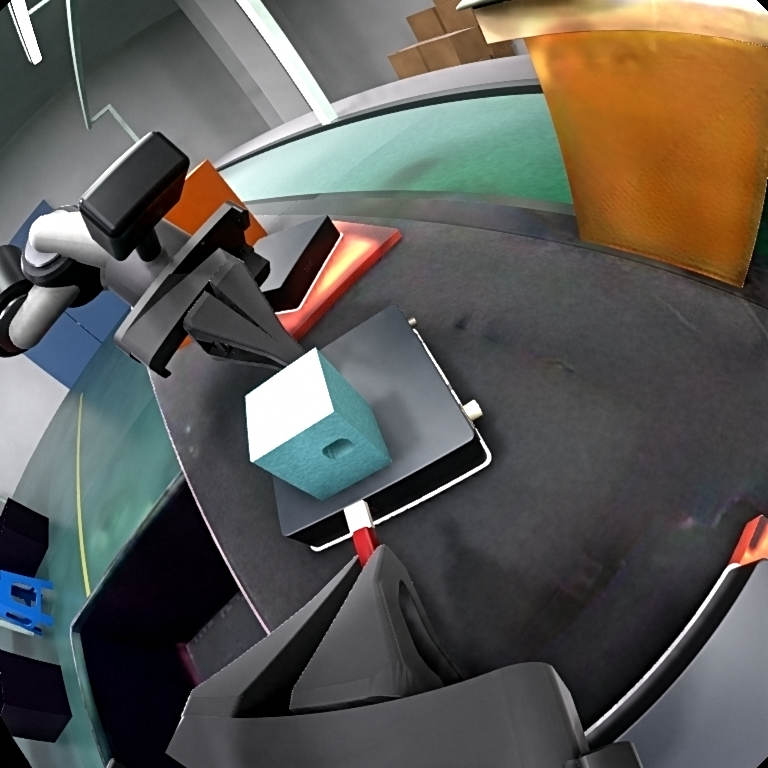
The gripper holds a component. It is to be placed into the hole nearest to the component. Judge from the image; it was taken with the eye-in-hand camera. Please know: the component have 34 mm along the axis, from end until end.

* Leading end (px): (355, 505)
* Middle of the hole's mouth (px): (338, 449)
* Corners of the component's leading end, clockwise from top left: (343, 508), (362, 499), (367, 502), (348, 511)
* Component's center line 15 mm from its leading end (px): (367, 543)
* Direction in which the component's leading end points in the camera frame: [-0.30, -0.71, 0.64]
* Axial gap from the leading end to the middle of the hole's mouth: 23.5 mm
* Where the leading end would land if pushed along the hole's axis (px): (340, 454)
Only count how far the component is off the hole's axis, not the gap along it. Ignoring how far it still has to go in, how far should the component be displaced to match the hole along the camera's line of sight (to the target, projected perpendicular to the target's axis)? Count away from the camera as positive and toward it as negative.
-3.9 mm
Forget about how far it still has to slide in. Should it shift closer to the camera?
Yes
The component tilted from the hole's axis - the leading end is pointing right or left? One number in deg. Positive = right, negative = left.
1
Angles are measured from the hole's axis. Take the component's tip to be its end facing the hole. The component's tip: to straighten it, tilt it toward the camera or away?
Away, by 3°.
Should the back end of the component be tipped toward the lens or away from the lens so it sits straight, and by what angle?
Toward the lens, 3°
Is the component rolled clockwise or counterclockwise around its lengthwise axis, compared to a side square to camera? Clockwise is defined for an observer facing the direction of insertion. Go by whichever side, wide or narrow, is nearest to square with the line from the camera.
Counterclockwise
